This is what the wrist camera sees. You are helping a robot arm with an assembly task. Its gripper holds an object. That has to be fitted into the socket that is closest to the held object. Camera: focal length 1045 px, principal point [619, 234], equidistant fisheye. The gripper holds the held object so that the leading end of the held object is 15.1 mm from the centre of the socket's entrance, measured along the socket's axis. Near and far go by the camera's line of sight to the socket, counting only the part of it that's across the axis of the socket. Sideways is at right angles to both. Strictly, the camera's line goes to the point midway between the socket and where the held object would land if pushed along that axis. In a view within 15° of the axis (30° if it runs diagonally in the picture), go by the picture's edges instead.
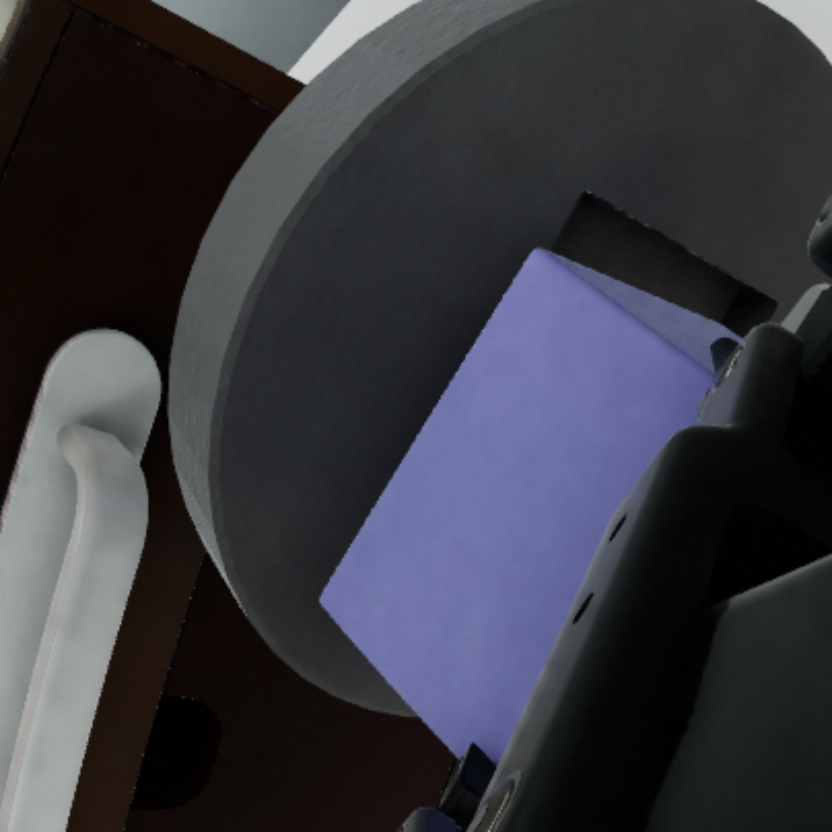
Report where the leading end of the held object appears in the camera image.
[538, 448]
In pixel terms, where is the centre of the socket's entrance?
[612, 397]
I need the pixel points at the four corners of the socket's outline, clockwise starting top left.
[584, 188], [779, 302], [634, 555], [407, 509]
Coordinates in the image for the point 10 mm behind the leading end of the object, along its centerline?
[582, 487]
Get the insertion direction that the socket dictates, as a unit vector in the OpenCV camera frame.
[-0.62, -0.34, 0.71]
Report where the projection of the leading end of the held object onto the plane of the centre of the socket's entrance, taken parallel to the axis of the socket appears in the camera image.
[486, 404]
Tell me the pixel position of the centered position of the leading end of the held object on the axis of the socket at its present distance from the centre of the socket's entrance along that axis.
[666, 437]
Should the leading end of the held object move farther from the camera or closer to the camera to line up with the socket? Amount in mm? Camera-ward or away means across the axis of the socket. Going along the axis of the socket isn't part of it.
Farther, 24.0 mm
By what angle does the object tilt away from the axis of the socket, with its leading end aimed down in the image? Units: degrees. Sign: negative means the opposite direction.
-1
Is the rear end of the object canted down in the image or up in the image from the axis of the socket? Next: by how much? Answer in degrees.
Down, 1°
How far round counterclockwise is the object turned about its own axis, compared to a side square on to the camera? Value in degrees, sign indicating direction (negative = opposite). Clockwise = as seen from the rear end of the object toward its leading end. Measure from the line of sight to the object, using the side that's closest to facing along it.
18
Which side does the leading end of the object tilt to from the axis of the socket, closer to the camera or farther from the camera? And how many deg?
Closer, 14°
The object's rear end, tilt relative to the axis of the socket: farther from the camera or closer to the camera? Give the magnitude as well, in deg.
Farther, 14°
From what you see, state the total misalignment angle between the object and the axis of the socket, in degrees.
14°
